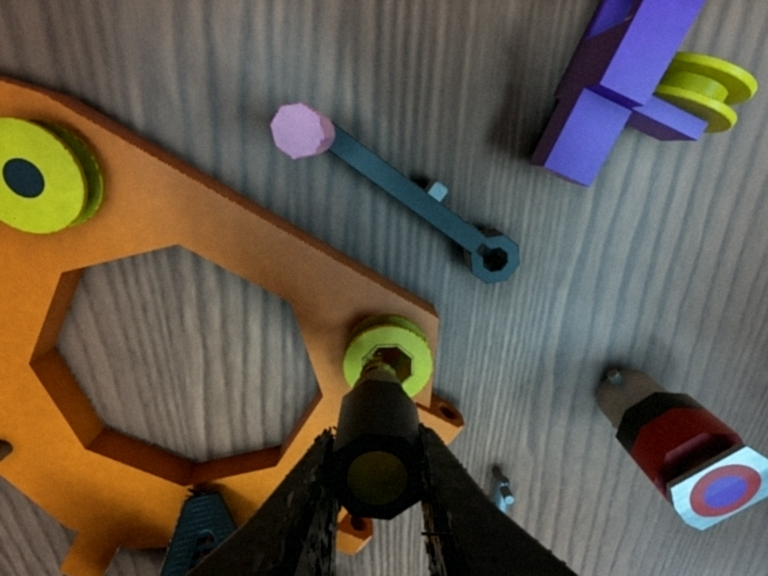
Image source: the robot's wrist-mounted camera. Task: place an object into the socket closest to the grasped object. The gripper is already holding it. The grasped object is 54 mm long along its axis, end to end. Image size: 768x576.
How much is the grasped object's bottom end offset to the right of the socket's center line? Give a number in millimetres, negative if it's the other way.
-3.7
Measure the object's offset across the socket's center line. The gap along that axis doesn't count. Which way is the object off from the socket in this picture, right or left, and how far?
Left, 3.7 mm
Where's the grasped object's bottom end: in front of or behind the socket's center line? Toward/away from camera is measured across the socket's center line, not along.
in front
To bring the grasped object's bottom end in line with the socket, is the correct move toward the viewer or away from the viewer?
away
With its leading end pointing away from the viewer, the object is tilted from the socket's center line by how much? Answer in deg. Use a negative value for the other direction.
9
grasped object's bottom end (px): (378, 372)
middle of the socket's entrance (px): (387, 367)
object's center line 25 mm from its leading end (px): (377, 409)
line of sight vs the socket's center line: 33°
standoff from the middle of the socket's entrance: 12.0 mm
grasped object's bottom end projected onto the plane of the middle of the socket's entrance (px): (377, 354)
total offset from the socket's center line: 7.0 mm
